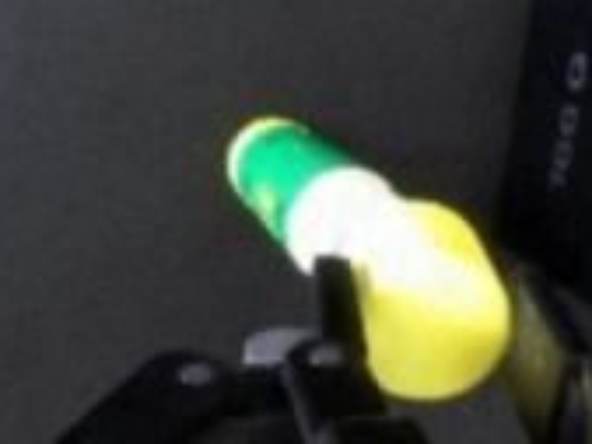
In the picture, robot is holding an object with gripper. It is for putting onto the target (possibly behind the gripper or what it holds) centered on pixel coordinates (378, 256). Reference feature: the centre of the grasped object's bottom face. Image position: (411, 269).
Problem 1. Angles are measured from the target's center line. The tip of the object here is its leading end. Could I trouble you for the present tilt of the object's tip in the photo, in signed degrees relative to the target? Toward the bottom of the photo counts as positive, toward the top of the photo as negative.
-6°
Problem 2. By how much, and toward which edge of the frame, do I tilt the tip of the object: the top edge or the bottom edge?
6° toward the bottom edge
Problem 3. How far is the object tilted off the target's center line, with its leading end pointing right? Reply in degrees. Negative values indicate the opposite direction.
+12
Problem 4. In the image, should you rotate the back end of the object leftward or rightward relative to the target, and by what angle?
Rightward, 12°
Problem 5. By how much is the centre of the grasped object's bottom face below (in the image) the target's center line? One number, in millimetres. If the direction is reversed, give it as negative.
+0.6
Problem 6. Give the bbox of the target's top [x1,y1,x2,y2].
[323, 201, 431, 310]
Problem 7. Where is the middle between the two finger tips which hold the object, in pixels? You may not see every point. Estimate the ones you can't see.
(423, 305)
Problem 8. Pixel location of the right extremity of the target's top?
(431, 254)
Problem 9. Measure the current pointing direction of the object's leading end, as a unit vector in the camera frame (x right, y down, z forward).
[0.03, -0.49, 0.87]
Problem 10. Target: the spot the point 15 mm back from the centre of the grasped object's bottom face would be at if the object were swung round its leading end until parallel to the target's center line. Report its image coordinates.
(438, 292)
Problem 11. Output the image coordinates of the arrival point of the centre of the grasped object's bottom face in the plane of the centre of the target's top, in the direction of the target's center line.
(399, 258)
